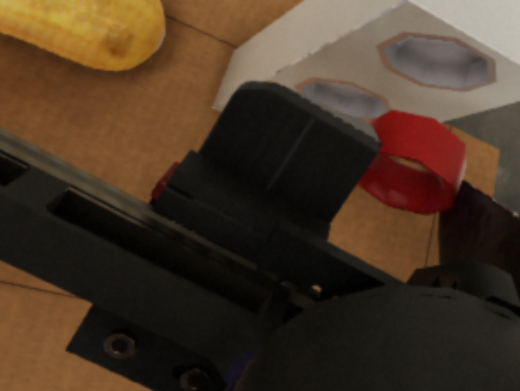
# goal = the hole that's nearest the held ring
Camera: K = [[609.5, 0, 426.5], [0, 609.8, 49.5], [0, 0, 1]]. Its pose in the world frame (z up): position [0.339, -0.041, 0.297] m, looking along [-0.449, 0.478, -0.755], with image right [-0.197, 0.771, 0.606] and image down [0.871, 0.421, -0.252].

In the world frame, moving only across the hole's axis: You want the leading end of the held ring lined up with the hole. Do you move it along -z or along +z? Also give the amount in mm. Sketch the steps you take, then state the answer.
Move right ≈ 0.8 mm, along [0.00, 0.83, 0.55]
Move to the far side ≈ -2.5 mm, along [0.00, 0.55, -0.83]
z: 0.8 × 0.55 + -2.5 × -0.83 = 2.5 mm
So: 2.5 mm +z
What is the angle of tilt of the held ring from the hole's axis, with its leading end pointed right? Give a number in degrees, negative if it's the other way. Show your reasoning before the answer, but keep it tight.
Leading end at (417, 144)
10 mm back along its center line: (407, 170)
If it were straight, that would be at (410, 175)
The difference has a component of 4.1 px left
At about 3.26 px/mm, that's 4.1 / 3.26 = 1.3 mm
Its rear end leans asin(1.3 / 10) = 7° that way, so its leading end points right
So: 7
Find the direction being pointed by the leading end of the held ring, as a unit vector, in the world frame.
[-0.96, 0.24, -0.14]
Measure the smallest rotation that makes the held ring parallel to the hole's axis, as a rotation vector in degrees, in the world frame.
[0, 8, 14]
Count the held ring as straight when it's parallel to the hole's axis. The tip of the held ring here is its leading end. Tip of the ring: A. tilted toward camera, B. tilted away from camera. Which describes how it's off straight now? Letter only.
B
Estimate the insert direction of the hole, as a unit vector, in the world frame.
[-1.00, 0.00, 0.00]
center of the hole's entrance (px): (436, 64)
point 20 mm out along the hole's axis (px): (425, 119)
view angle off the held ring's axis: 58 degrees
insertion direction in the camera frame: [0.20, -0.87, 0.45]
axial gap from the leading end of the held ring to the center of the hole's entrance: 27.8 mm
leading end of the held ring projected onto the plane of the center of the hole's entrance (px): (433, 66)
